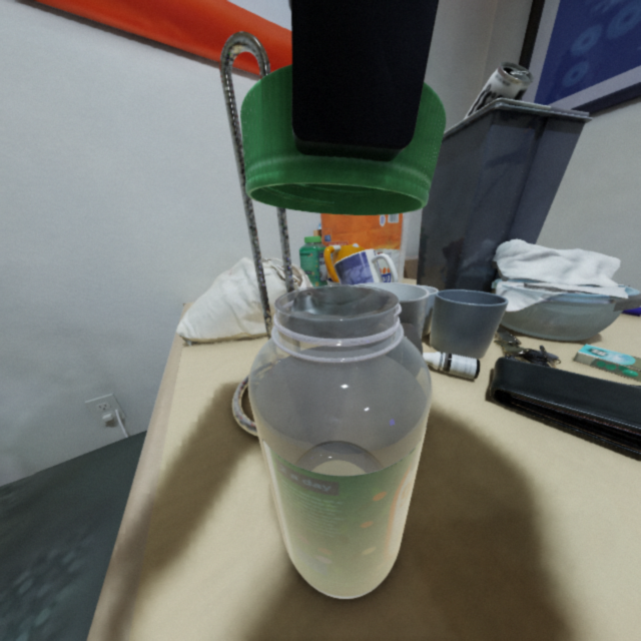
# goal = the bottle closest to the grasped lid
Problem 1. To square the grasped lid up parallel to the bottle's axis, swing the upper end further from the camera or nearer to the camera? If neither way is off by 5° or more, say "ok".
ok
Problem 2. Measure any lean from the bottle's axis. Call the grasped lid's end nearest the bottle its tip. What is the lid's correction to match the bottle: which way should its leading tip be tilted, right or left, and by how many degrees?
Right, 6 degrees
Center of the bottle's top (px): [334, 297]
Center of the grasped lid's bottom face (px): [334, 204]
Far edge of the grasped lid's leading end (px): [334, 214]
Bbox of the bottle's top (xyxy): [274, 284, 399, 319]
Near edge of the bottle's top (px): [335, 319]
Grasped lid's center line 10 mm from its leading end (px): [337, 170]
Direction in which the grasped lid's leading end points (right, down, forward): [-0.06, 0.92, 0.40]
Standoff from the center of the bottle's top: 32.9 mm
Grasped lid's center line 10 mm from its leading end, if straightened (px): [334, 170]
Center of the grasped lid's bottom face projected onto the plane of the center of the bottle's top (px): [336, 295]
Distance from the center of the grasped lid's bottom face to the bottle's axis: 2.5 mm
